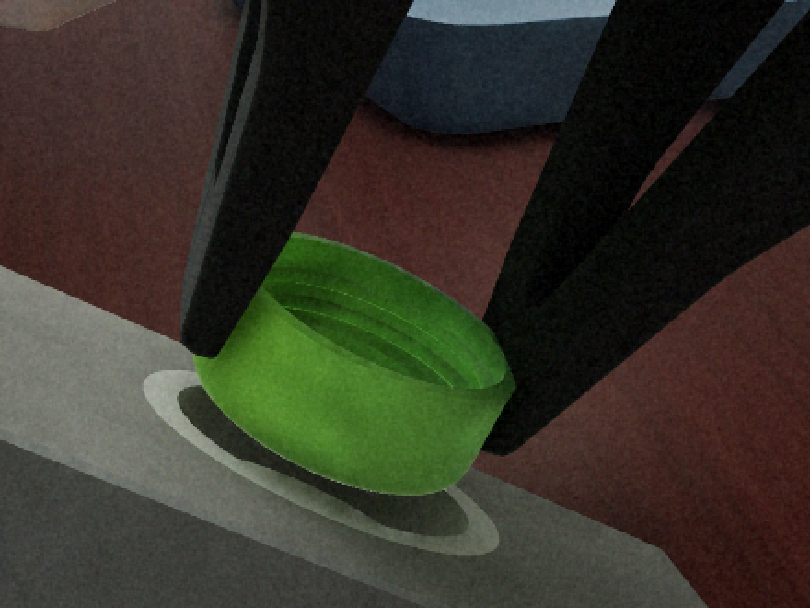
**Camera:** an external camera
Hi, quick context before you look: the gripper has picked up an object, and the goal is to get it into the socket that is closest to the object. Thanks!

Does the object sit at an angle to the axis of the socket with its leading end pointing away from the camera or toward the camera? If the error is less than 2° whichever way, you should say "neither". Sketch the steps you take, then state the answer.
If it were straight, the object would be seen about 77° from end-on
It's seen about 65° from end-on
Its tail end leans 77 - 65 = 12° toward the camera, so its leading end points away from the camera
Answer: Away
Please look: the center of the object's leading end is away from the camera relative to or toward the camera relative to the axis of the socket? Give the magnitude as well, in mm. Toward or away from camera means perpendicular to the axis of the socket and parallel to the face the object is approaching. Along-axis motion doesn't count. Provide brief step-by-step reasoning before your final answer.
Leading end at (329, 412), socket at (326, 457)
Gap along the axis ≈ 4.0 mm
Pushed straight in, it lands at (312, 447)
Its miss has a component of 3.2 px away from the camera
Scale that way ≈ 2.45 px/mm
Offset = 3.2 / 2.45 = 1.3 mm
Answer: 1.3 mm away
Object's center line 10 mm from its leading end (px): (371, 331)
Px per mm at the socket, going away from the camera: 2.5
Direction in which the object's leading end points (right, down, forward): [-0.47, 0.85, 0.23]
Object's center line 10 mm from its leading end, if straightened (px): (372, 325)
